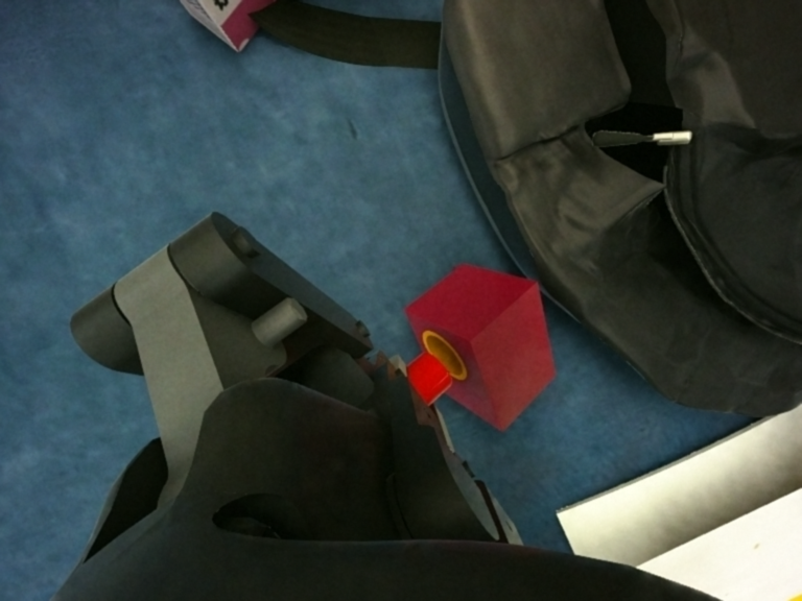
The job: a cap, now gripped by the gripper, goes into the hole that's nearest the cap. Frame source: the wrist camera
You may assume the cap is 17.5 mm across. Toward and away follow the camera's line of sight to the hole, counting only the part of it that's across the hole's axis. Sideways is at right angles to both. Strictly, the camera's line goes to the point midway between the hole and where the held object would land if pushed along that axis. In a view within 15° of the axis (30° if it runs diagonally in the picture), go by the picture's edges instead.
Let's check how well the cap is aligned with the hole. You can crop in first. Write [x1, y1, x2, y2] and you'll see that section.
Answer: [380, 290, 500, 410]
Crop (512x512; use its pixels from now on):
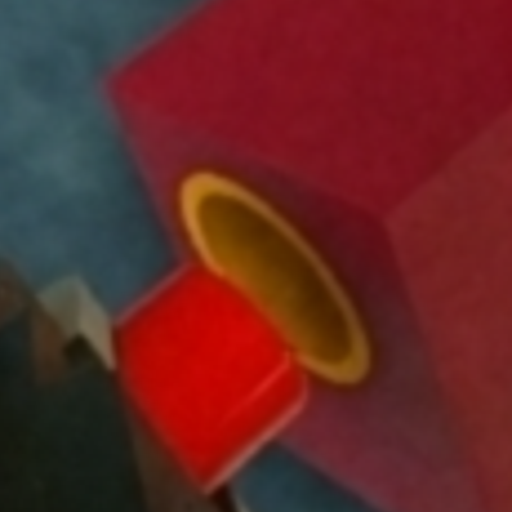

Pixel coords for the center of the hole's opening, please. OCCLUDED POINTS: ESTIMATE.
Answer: (271, 279)

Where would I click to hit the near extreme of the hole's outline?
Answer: (301, 251)

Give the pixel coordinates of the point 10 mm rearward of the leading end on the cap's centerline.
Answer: (169, 399)

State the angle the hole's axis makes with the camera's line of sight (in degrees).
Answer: 69

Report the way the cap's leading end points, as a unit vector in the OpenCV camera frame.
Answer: [0.75, -0.57, 0.34]

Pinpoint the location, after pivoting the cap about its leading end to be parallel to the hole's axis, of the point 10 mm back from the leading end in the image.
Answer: (170, 398)

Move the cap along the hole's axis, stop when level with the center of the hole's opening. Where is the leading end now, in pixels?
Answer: (314, 271)

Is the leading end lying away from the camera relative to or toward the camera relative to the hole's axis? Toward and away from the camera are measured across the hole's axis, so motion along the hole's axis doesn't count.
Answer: Toward

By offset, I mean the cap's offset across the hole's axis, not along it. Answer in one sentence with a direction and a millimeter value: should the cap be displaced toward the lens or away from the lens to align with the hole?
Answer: It should be displaced 10.5 mm away from the lens.
